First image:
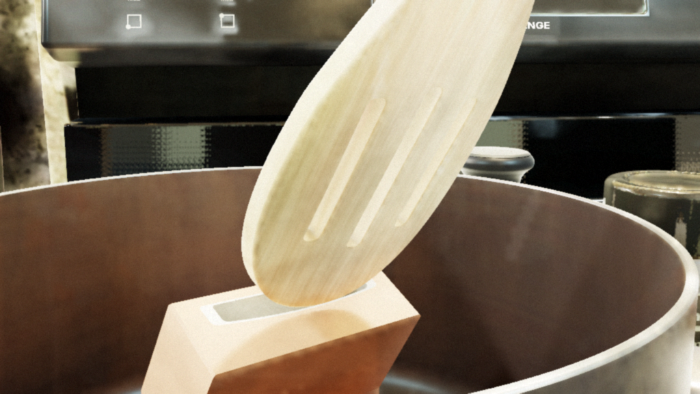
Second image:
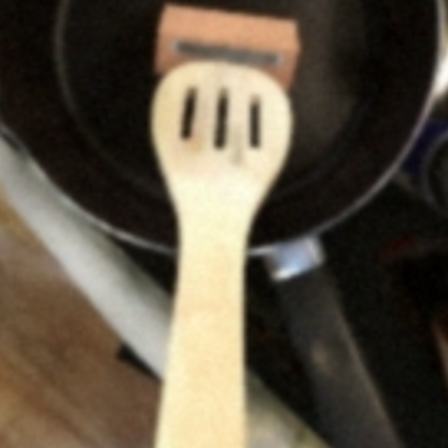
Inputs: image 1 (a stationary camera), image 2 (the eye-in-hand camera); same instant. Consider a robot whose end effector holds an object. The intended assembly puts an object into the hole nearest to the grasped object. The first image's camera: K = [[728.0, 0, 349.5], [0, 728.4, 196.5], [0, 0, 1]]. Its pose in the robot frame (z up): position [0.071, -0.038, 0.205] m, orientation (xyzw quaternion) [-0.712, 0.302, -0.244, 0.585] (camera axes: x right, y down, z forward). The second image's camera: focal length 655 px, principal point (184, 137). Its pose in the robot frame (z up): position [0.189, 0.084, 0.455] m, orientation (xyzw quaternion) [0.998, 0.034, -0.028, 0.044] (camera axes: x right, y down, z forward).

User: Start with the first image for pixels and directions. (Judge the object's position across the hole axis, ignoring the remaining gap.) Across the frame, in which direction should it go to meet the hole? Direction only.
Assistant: left
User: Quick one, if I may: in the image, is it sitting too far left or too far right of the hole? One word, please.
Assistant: right
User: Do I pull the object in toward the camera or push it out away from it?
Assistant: Push it out away from the camera, 2.7 mm.
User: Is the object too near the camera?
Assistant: Yes
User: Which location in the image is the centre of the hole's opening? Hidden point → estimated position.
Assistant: (297, 297)
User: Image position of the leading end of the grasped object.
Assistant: (314, 299)
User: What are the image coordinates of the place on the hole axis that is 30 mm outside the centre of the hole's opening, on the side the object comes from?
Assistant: (338, 208)
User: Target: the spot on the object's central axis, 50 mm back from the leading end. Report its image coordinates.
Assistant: (391, 136)
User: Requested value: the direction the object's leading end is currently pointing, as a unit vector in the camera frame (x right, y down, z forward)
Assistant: [-0.36, 0.78, 0.52]
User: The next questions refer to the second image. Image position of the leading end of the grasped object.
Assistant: (225, 67)
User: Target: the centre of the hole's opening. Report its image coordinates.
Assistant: (226, 54)
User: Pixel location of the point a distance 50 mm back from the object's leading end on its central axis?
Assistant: (221, 127)
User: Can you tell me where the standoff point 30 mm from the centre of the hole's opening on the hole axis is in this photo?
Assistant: (224, 86)
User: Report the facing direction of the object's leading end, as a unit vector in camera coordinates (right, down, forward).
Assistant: [0.08, -0.58, 0.81]
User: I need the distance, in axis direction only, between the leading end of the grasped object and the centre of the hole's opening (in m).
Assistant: 0.0041 m
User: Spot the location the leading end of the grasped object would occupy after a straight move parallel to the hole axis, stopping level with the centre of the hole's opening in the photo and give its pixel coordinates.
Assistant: (226, 63)
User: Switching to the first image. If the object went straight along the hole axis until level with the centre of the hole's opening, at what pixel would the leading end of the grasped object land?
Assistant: (308, 310)
